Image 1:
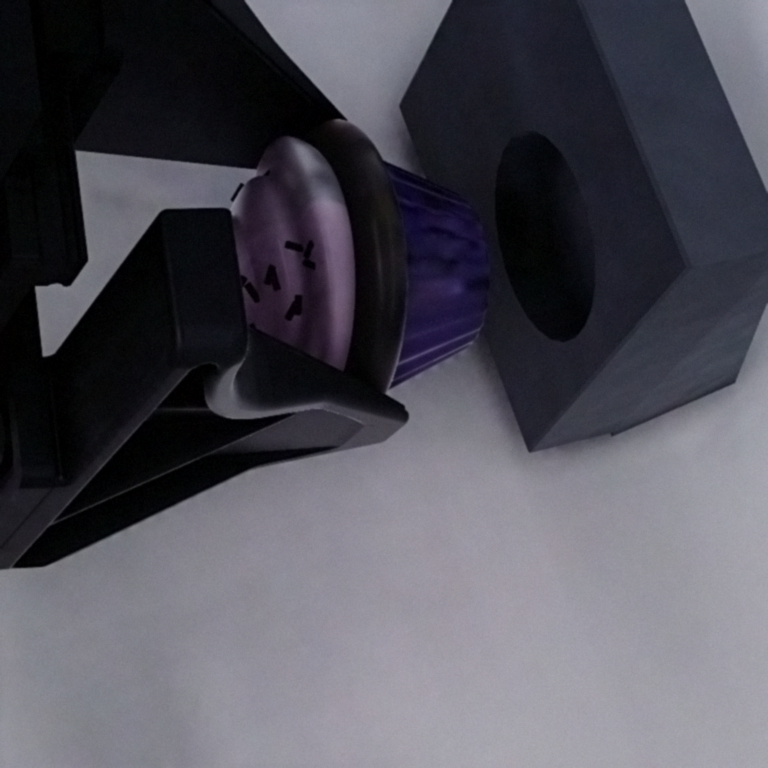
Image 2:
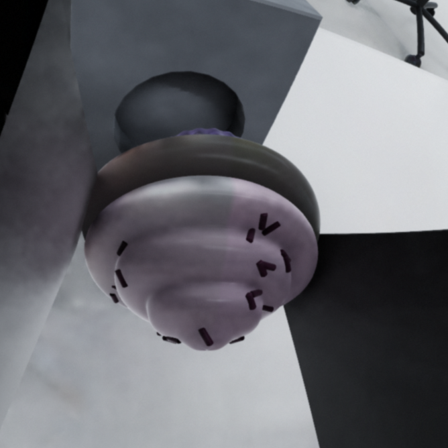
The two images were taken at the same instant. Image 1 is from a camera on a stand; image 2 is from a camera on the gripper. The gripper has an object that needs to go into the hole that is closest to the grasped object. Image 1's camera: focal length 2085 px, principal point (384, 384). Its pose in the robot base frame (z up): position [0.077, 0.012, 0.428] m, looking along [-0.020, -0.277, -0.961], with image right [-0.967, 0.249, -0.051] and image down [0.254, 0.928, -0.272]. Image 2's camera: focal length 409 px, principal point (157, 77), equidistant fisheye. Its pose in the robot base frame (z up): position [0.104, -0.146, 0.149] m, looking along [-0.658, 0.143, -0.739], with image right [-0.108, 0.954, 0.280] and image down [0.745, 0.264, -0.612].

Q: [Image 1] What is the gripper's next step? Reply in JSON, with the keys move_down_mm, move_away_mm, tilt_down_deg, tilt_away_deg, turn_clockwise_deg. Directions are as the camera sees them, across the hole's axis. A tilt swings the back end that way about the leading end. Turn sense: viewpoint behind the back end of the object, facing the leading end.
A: {"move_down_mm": -3.4, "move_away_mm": 3.4, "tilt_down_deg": 9, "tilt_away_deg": 1, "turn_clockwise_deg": 0}
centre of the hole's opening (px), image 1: (543, 236)
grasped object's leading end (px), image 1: (461, 272)
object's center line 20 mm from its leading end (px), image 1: (361, 275)
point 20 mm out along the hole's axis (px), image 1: (449, 256)
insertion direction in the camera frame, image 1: [0.91, -0.21, 0.35]
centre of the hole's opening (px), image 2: (179, 128)
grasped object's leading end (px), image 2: (203, 170)
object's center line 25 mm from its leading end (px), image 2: (205, 239)
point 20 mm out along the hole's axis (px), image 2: (186, 174)
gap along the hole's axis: 20 mm
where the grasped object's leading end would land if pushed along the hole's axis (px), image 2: (195, 126)
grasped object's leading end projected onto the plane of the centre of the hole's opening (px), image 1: (554, 252)
